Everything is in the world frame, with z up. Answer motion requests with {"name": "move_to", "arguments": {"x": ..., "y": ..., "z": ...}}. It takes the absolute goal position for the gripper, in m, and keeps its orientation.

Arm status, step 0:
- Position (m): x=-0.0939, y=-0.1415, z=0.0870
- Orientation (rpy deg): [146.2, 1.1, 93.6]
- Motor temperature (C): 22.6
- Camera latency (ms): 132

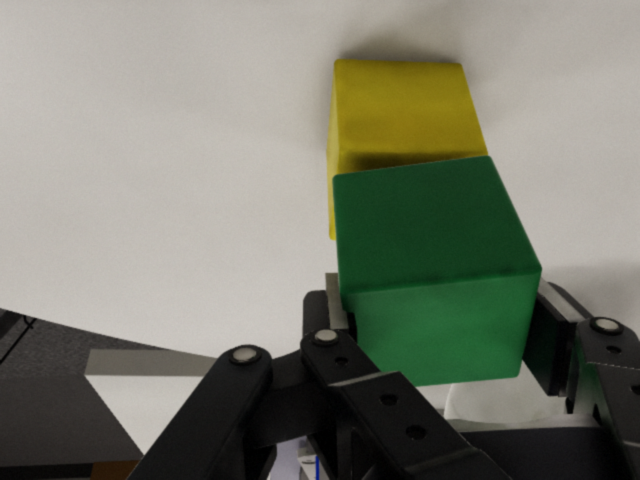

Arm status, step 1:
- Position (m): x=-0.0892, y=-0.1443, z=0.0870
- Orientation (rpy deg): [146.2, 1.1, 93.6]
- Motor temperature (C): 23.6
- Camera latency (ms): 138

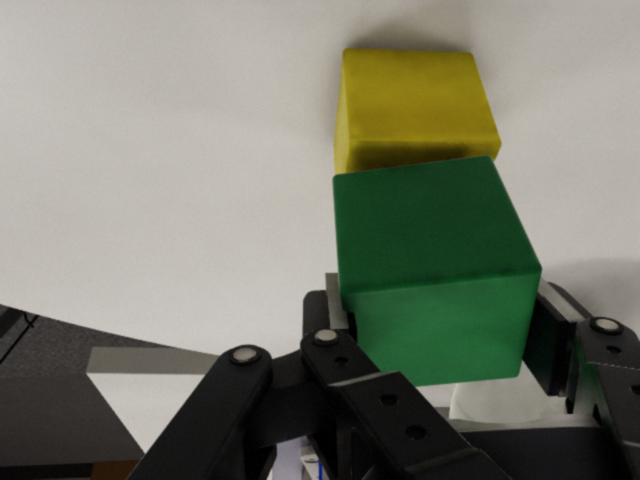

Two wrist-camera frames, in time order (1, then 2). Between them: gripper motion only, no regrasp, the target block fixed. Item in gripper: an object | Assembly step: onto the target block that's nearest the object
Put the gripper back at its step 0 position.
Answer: {"name": "move_to", "arguments": {"x": -0.0939, "y": -0.1415, "z": 0.0870}}
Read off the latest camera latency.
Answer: 138 ms
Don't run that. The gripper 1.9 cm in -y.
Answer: {"name": "move_to", "arguments": {"x": -0.0892, "y": -0.1633, "z": 0.0870}}
